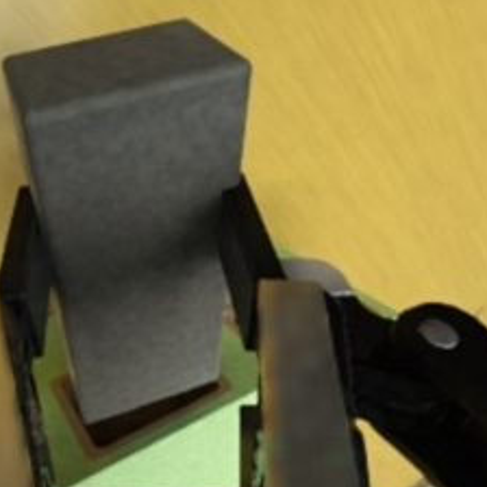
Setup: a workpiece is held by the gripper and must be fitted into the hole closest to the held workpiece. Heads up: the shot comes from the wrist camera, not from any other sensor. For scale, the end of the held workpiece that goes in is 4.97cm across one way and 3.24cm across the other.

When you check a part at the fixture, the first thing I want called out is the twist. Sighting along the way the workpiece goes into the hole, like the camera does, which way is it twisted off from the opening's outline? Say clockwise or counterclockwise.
clockwise

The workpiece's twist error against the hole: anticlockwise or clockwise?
The twist error is clockwise.

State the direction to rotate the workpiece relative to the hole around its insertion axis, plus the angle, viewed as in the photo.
counterclockwise, 11°

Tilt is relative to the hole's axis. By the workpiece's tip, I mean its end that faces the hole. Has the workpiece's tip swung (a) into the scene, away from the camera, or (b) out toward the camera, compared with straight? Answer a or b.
a

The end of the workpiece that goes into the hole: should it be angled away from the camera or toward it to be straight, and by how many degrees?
Toward the camera, 15°

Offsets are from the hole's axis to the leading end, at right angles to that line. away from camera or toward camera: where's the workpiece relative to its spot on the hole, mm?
away from camera, 3 mm

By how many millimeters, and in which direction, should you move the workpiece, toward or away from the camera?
3 mm toward the camera

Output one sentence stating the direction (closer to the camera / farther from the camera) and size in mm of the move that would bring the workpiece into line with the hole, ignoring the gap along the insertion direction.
Move it 3 mm closer to the camera.
